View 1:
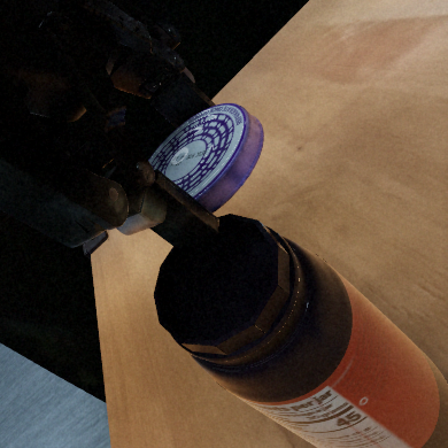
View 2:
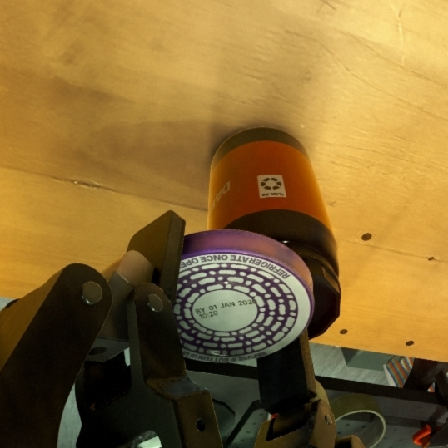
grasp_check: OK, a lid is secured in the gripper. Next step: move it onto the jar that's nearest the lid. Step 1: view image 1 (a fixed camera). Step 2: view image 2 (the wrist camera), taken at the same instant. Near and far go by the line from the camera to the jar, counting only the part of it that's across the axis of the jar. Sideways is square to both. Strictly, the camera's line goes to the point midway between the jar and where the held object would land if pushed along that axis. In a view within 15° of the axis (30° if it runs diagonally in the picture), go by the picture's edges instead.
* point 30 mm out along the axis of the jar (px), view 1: (157, 235)
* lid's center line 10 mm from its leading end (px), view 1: (181, 158)
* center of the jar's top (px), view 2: (279, 312)
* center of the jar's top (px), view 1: (207, 273)
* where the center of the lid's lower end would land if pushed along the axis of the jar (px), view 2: (225, 259)
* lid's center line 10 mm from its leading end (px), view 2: (224, 315)
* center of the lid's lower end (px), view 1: (196, 170)
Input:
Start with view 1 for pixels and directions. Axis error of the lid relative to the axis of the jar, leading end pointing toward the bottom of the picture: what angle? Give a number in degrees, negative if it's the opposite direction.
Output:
-1
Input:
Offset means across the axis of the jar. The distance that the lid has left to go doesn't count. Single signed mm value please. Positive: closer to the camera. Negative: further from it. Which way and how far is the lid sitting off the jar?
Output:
-30.2
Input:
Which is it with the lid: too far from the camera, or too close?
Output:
Too far from the camera, 30.2 mm.
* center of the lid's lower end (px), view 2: (225, 294)
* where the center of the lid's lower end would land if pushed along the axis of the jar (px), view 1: (221, 192)
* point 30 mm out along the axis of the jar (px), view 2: (286, 370)
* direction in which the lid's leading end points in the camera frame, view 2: [-0.04, -0.62, 0.78]
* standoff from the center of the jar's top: 18.7 mm
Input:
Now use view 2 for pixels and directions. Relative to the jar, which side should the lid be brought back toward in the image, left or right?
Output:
Right
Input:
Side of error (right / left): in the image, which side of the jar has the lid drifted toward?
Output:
Left
